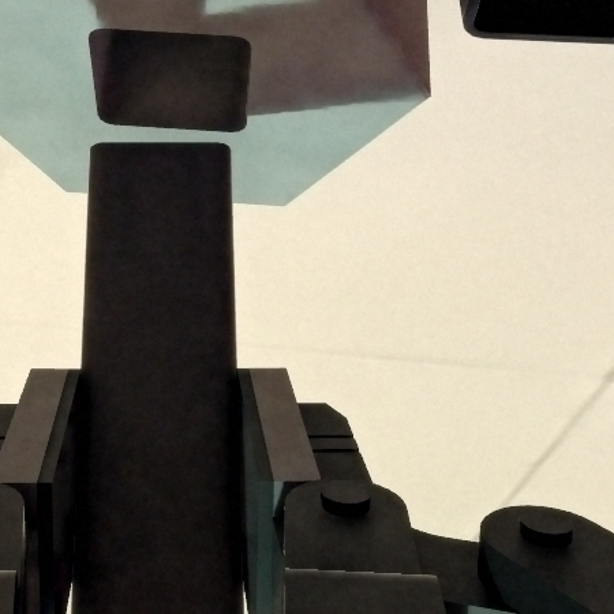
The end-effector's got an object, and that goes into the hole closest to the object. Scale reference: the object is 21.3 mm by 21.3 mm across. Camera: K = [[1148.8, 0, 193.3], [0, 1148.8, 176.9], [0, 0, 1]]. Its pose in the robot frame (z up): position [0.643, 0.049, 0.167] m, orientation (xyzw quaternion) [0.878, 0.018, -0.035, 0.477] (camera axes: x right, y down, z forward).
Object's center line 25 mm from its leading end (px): (159, 325)

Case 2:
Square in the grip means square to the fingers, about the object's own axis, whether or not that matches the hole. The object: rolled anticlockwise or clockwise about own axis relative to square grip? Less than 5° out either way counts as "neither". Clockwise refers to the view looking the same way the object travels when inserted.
neither
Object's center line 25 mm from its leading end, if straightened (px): (144, 320)

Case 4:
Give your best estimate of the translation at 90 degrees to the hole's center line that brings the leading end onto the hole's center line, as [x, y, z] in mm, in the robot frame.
[0.0, 0.1, 0.0]
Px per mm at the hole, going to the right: 6.1

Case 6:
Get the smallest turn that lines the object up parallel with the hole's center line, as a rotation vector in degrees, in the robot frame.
[-4, -5, 0]
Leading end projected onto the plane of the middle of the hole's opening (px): (171, 83)
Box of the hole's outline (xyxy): [86, 27, 252, 133]
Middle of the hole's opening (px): (170, 83)

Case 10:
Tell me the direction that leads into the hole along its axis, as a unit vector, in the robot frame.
[0.00, 0.00, -1.00]

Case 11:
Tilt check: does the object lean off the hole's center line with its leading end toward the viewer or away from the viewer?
Toward
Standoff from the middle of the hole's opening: 18.3 mm

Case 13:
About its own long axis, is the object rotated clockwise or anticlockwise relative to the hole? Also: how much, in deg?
1° clockwise

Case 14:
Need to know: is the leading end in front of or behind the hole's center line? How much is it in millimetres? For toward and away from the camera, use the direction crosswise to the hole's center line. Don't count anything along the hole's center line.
0.1 mm behind
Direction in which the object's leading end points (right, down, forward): [-0.01, -0.88, 0.48]
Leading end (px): (160, 175)

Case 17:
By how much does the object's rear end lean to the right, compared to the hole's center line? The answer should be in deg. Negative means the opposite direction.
5

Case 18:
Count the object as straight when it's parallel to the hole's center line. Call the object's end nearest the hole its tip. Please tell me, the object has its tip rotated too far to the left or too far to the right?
Too far to the left.
